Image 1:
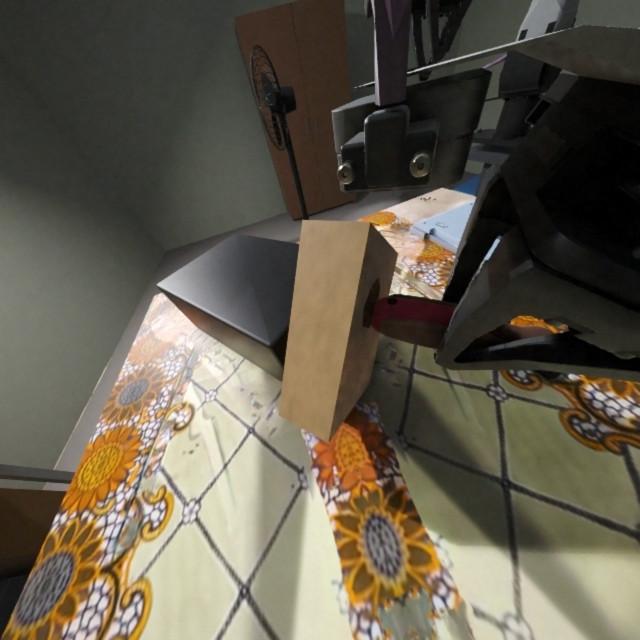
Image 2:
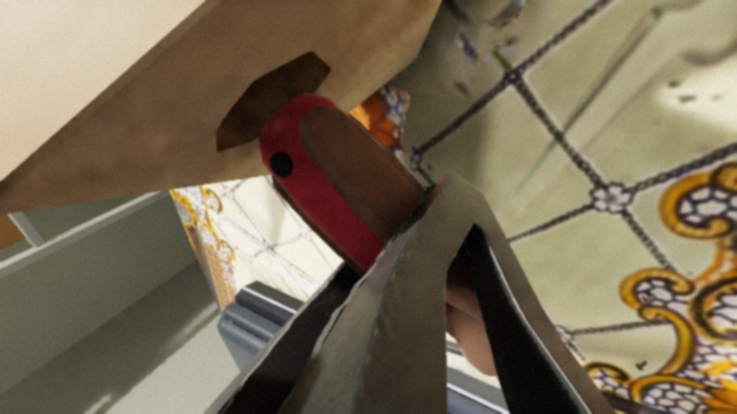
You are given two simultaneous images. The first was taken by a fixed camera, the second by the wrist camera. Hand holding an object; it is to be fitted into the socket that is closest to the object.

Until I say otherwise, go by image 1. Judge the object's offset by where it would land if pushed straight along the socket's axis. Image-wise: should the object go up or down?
Up
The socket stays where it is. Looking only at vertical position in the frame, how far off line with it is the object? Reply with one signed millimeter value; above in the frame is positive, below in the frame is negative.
-5.1 mm
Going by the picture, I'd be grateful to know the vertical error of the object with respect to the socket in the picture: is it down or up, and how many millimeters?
Down, 5.1 mm
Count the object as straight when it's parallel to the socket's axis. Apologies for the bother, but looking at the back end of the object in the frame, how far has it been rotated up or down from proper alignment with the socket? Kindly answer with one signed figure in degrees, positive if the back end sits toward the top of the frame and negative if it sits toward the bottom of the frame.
+2°
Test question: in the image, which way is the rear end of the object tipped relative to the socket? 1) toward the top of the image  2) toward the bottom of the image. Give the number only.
1
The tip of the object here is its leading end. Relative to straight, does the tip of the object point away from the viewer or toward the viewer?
toward
